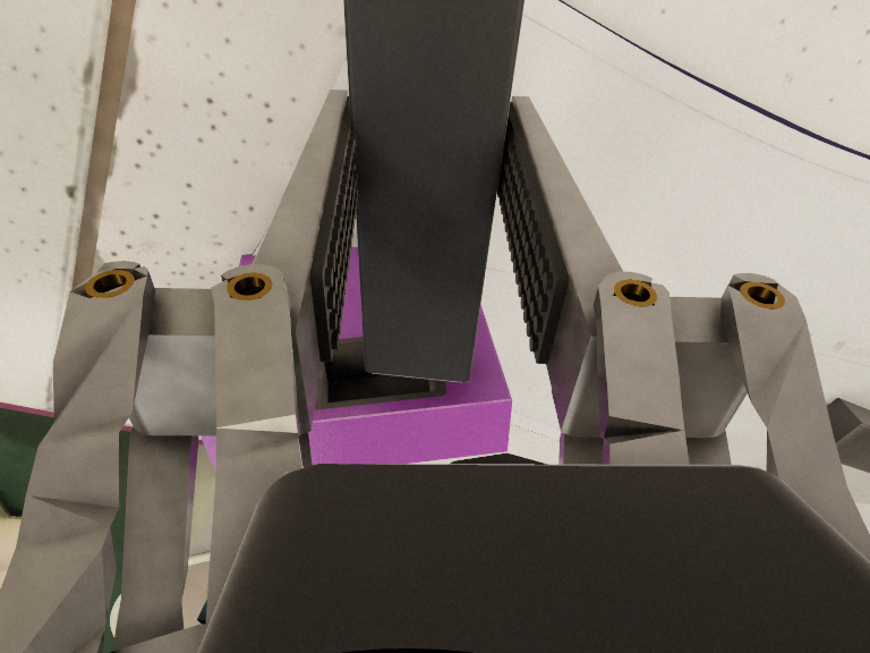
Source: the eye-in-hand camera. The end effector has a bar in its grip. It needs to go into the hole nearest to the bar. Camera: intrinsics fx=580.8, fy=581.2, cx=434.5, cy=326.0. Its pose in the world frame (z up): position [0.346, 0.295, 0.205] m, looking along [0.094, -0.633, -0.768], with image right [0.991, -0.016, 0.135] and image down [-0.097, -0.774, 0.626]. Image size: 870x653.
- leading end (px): (420, 351)
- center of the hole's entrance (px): (376, 367)
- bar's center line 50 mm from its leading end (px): (426, 233)
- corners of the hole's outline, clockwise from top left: (321, 345), (425, 335), (436, 390), (319, 403)
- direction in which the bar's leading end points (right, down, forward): [-0.05, 0.70, 0.71]
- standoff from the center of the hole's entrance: 11.6 mm
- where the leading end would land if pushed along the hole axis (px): (421, 375)

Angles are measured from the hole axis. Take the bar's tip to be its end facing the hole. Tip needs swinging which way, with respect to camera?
Toward the camera.

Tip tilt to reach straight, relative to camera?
7° toward the camera.

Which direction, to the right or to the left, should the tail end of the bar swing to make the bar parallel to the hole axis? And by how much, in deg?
left, 3 degrees

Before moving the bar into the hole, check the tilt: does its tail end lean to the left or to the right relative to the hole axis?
right

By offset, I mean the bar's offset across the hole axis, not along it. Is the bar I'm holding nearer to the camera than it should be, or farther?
It's nearer than it should be.

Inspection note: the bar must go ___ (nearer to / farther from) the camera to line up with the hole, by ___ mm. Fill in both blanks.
Farther from, 6.2 mm

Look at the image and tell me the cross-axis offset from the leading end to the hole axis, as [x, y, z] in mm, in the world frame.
[-16.1, 0.0, -6.7]

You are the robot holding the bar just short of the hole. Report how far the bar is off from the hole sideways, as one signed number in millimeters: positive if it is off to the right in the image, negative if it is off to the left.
+16.3 mm

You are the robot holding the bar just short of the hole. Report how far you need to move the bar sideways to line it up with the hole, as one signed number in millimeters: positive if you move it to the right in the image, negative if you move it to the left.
-16.3 mm

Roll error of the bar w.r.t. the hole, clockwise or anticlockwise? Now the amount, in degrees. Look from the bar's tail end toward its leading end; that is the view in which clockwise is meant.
clockwise, 13 degrees

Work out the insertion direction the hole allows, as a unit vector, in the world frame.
[0.00, -1.00, 0.00]

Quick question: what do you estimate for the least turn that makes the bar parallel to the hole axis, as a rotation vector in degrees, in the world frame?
[-7, 0, 3]

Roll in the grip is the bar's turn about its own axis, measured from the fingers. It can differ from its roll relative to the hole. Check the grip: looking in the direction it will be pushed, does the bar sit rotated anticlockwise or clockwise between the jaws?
It sits rotated clockwise between the jaws.

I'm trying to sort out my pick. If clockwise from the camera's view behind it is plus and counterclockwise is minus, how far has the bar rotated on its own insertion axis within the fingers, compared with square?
7°

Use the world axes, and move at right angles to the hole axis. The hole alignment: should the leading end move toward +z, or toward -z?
-z

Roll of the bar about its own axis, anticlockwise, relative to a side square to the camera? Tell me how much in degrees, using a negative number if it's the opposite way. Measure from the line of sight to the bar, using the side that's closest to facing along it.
-4
